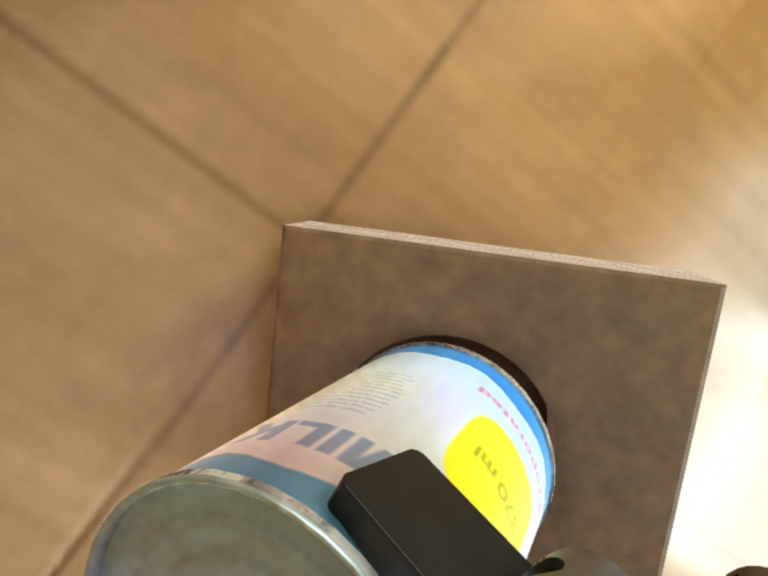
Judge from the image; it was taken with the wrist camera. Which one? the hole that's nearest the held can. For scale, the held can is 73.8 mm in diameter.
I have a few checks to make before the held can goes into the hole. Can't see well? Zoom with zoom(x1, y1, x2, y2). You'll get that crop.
zoom(270, 166, 680, 576)
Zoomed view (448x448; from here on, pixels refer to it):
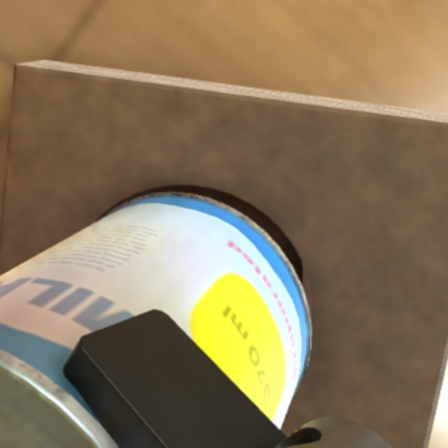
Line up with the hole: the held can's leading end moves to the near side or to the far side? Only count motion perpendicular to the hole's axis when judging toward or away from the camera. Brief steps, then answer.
Leading end at (183, 314), hole at (184, 304)
Gap along the axis ≈ 10.1 mm
Pushed straight in, it lands at (185, 300)
Its miss has a component of 4.0 px to the near side
Scale that way ≈ 3.03 px/mm
Offset = 4.0 / 3.03 = 1.3 mm
Answer: far side
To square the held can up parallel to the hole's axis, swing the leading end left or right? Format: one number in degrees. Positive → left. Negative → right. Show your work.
Leading end at (183, 314)
50 mm back along its center line: (107, 400)
If it were straight, that would be at (164, 412)
The difference has a component of 59.2 px left
At about 4.53 px/mm, that's 59.2 / 4.53 = 13.1 mm
Its rear end leans asin(13.1 / 50) = 15° that way, so its leading end points right
Answer: 15
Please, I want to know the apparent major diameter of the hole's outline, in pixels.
249
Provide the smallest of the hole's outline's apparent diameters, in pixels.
229
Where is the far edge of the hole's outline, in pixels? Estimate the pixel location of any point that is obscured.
(164, 414)
